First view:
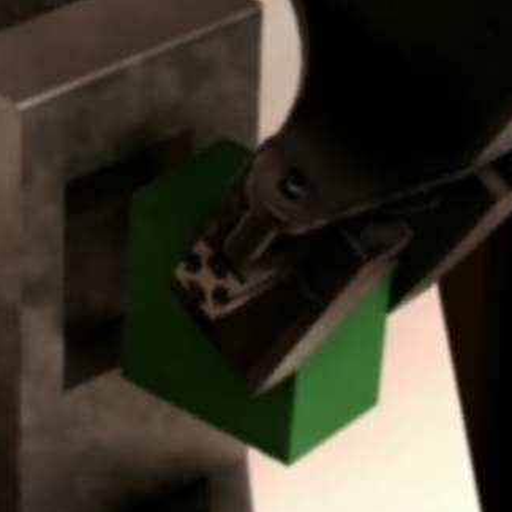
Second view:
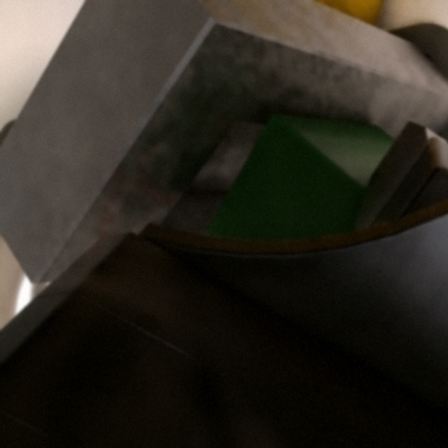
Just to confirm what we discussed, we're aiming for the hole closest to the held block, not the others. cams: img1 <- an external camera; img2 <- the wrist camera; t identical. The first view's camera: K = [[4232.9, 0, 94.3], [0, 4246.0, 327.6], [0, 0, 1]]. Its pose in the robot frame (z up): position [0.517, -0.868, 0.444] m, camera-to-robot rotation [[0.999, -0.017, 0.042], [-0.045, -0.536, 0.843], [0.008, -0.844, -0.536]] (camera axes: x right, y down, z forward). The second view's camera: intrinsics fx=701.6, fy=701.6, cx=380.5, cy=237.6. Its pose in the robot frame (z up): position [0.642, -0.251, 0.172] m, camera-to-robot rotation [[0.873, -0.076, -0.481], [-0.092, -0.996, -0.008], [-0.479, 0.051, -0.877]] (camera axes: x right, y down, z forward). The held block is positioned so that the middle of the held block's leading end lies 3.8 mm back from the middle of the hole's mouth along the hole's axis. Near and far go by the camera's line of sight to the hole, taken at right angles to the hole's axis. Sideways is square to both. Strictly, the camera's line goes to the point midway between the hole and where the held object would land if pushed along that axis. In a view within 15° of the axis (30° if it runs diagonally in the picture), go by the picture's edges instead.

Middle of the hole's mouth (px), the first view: x=127, y=260
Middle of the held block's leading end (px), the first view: x=172, y=257
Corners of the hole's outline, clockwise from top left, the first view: x=64, y=183, x=192, y=127, x=188, y=334, x=63, y=392
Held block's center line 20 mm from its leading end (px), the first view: x=261, y=302
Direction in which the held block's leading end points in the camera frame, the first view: [-0.76, -0.40, 0.51]
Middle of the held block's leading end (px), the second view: x=298, y=173
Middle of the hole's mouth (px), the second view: x=266, y=184
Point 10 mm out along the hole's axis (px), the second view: x=295, y=220
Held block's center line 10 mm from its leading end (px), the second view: x=334, y=204
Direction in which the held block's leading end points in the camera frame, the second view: [-0.73, -0.62, 0.30]
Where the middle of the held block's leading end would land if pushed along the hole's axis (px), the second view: x=287, y=159
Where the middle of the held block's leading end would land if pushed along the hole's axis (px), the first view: x=157, y=248
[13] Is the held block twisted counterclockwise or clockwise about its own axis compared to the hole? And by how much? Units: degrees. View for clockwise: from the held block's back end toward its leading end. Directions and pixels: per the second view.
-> 0°
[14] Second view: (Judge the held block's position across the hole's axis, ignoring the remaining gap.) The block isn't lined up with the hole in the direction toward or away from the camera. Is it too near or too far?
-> Too near
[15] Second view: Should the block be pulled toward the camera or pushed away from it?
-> pushed
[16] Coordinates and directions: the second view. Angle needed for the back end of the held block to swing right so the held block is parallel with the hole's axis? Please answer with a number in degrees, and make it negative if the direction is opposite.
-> -9
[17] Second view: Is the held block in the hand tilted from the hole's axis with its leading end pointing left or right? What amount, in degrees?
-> 9° left
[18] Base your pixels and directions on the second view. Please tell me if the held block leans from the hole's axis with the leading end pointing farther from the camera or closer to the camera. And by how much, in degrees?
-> 1° farther
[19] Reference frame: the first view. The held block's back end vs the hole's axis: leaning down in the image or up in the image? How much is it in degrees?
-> 4° up
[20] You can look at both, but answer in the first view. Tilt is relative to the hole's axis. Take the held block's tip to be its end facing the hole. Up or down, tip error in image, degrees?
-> Down 4°
